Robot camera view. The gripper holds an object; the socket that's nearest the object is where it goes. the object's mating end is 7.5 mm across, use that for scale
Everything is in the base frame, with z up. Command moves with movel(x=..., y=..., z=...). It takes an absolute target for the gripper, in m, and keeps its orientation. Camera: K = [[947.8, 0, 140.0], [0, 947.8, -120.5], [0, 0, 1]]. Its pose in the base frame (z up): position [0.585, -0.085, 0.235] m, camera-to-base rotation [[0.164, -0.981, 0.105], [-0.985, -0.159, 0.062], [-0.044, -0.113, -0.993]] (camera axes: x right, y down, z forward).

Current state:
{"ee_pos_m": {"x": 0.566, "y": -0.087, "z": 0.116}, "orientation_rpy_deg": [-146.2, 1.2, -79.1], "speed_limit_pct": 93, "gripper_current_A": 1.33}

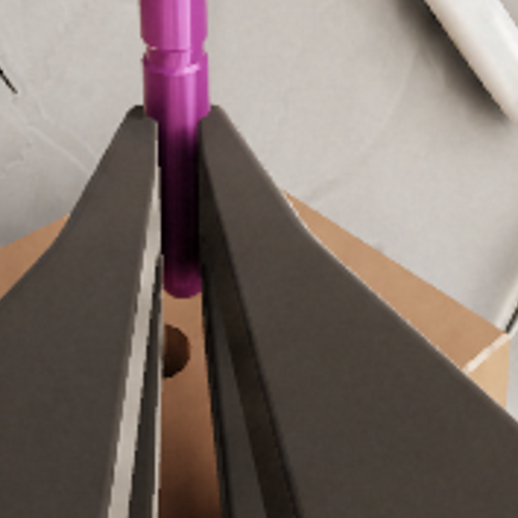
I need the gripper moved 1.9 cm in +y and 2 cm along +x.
movel(x=0.586, y=-0.068, z=0.116)
